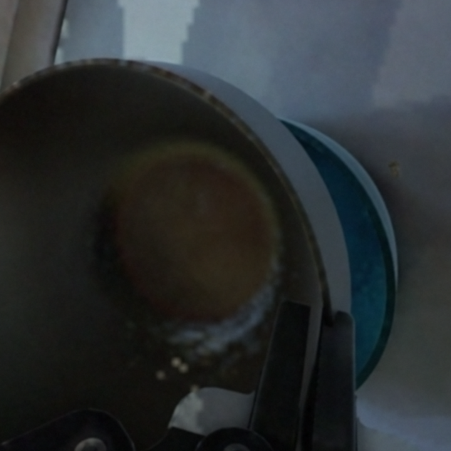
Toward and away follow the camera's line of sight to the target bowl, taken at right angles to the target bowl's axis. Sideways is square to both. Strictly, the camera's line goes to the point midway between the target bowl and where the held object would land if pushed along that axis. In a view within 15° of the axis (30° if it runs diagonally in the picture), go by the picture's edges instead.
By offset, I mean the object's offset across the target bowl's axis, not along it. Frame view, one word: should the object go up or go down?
down
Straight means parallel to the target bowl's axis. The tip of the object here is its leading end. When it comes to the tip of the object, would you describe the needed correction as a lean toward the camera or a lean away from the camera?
Toward
